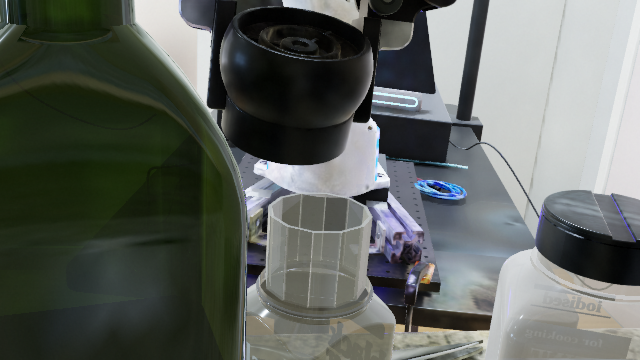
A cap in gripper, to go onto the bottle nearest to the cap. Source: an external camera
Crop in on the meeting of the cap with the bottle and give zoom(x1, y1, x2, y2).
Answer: zoom(100, 0, 450, 350)
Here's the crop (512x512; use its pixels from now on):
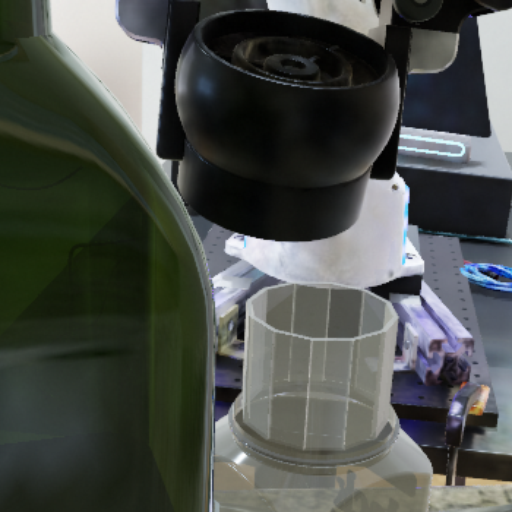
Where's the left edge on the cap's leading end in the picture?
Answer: [178, 176]
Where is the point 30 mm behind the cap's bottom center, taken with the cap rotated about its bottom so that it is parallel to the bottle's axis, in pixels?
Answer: [276, 73]
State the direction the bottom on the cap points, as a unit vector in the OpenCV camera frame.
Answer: [-0.18, 0.82, 0.54]
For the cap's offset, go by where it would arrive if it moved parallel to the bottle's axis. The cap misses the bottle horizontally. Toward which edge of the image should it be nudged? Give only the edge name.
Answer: right
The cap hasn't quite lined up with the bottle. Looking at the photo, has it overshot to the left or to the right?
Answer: It has overshot to the left.
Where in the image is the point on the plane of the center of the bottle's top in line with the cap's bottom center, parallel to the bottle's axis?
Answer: [264, 312]
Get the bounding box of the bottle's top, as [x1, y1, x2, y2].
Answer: [246, 281, 397, 340]
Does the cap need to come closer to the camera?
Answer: No.
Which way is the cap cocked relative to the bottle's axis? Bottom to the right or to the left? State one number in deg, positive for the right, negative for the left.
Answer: -6
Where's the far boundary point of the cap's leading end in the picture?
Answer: [277, 150]
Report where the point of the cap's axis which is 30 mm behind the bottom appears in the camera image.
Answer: [289, 82]
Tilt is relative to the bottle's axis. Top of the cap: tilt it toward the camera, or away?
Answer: Away
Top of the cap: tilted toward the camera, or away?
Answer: Toward
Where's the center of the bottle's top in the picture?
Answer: [322, 308]
